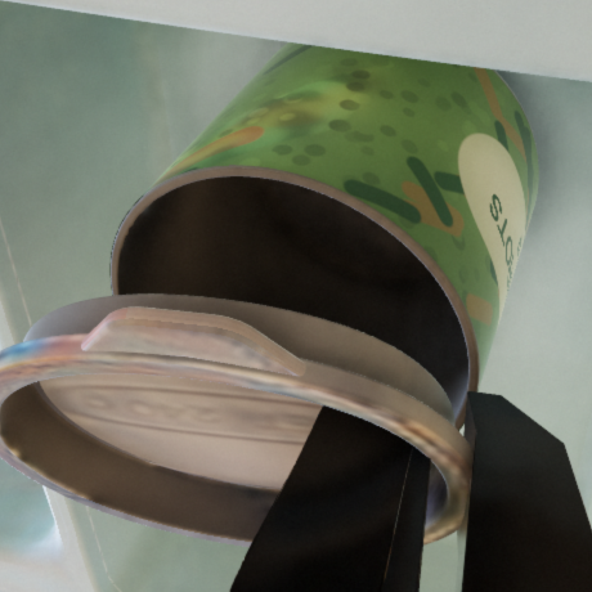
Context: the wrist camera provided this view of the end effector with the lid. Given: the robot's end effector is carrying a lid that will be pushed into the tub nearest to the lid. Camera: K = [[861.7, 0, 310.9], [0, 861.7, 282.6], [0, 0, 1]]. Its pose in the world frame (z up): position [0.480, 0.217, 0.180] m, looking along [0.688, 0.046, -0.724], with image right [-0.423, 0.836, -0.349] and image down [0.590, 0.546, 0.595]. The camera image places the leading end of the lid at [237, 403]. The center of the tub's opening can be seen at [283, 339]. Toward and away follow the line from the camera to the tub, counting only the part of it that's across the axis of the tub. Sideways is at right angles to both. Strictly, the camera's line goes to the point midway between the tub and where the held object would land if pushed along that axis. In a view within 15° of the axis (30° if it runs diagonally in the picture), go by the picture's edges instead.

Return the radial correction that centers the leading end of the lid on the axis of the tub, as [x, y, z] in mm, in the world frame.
[9.0, 1.7, 0.0]

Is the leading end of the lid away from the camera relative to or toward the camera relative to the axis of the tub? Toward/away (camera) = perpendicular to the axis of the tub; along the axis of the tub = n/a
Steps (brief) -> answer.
Leading end at [237, 403], tub at [283, 339]
Gap along the axis ≈ 22.3 mm
Pushed straight in, it lands at [298, 300]
Its miss has a component of 40.6 px toward the camera
Scale that way ≈ 4.46 px/mm
Offset = 40.6 / 4.46 = 9.1 mm
Answer: toward

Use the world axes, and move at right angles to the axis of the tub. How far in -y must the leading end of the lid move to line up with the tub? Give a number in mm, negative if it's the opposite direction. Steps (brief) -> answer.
Move right ≈ 1.1 mm, along [-0.07, 1.00, 0.00]
Move away from the camera ≈ 9.1 mm, along [1.00, 0.07, 0.00]
y: 1.1 × 1.0 + 9.1 × 0.07 = 1.7 mm
Answer: -1.7

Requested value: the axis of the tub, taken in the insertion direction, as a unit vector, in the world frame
[0.00, 0.00, -1.00]

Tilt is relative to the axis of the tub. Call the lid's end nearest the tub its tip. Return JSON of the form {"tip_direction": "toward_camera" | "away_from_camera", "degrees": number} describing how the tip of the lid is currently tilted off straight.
{"tip_direction": "toward_camera", "degrees": 12}

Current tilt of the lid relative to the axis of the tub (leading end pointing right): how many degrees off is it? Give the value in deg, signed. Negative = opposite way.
-17

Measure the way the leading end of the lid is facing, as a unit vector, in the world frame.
[-0.19, -0.30, -0.94]

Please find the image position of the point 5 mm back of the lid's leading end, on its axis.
[229, 438]

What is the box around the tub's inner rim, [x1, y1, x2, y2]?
[117, 177, 468, 468]

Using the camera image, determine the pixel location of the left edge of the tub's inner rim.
[121, 244]

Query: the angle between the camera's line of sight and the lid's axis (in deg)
66 degrees

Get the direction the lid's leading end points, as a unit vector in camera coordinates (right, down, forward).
[0.15, -0.83, 0.54]

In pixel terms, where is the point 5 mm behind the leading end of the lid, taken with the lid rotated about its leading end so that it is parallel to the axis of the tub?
[221, 430]
